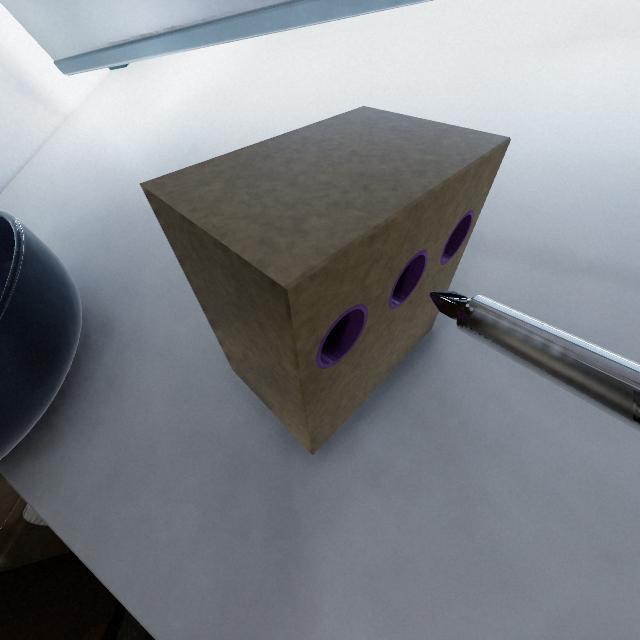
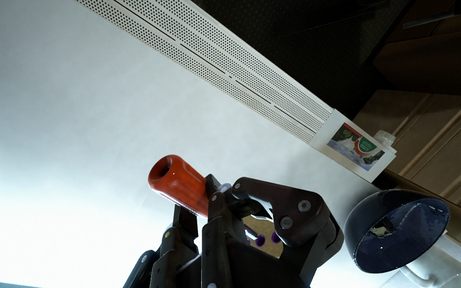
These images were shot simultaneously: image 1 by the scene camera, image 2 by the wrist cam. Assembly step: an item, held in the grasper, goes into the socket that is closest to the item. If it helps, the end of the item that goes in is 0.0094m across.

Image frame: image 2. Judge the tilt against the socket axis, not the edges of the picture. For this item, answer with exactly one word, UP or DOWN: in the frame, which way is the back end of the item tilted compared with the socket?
DOWN

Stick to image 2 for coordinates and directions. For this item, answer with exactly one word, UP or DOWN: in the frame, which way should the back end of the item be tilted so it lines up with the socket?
UP

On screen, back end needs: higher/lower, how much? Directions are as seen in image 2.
Higher, 2°

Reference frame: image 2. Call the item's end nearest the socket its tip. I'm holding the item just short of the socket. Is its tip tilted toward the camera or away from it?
Away from the camera.

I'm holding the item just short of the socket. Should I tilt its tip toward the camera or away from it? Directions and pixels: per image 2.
Toward the camera.

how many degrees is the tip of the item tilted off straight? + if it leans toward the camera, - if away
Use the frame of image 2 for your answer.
-17°
